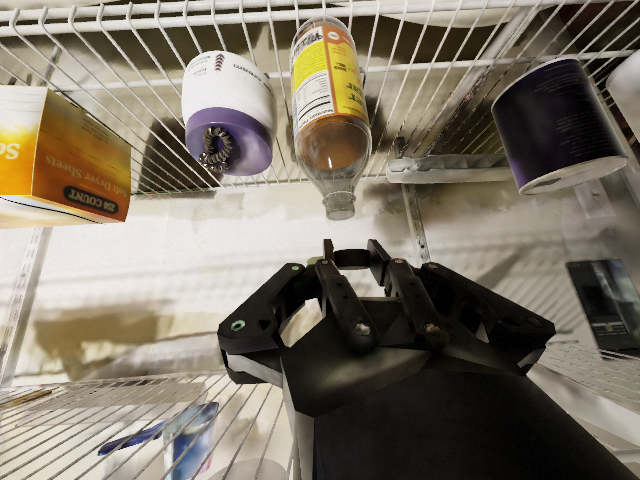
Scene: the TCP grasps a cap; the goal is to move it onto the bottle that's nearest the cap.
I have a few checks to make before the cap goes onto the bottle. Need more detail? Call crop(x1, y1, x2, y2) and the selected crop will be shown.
crop(290, 190, 390, 290)
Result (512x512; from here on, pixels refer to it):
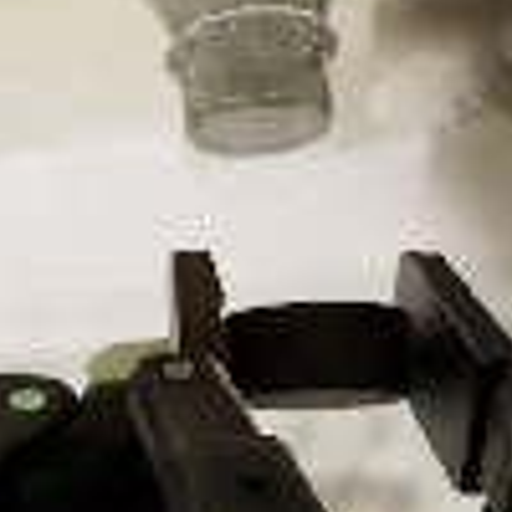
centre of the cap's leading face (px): (313,319)
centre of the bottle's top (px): (259,134)
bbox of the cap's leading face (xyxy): [217, 299, 411, 336]
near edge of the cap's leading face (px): (313,300)
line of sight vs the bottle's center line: 69 degrees
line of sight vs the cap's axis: 79 degrees
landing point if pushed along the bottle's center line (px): (292,133)
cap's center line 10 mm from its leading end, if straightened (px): (320,383)
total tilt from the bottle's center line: 3 degrees
